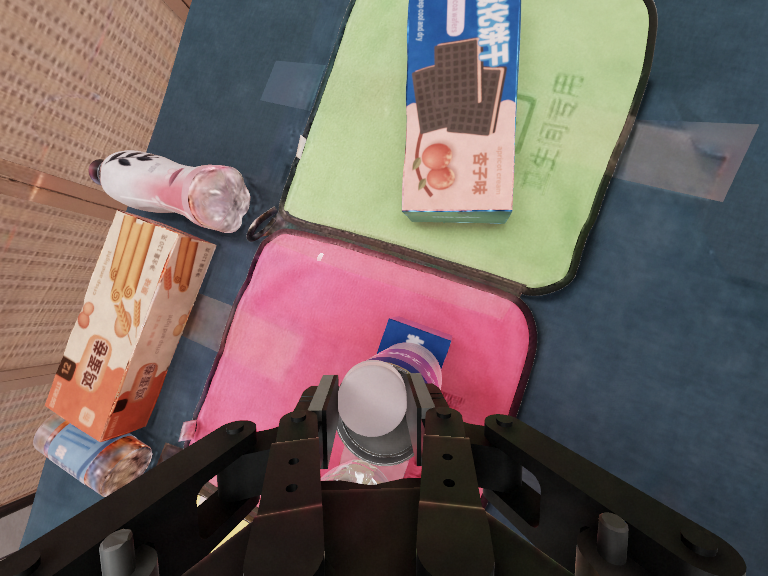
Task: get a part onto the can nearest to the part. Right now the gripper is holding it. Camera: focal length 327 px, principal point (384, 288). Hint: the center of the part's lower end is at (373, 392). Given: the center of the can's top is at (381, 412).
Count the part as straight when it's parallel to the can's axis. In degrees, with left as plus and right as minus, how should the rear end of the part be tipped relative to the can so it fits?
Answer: +13°
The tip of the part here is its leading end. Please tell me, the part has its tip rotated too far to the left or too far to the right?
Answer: Too far to the left.
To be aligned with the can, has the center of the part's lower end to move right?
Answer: yes
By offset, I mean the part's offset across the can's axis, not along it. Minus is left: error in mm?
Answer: -3 mm
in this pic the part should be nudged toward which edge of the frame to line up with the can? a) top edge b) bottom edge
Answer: b
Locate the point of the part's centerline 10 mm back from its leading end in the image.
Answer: (372, 398)
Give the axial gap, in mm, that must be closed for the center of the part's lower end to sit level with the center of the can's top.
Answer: 7 mm
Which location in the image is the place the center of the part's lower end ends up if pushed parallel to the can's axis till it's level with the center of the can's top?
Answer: (376, 389)
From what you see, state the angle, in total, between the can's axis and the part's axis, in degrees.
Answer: 13 degrees
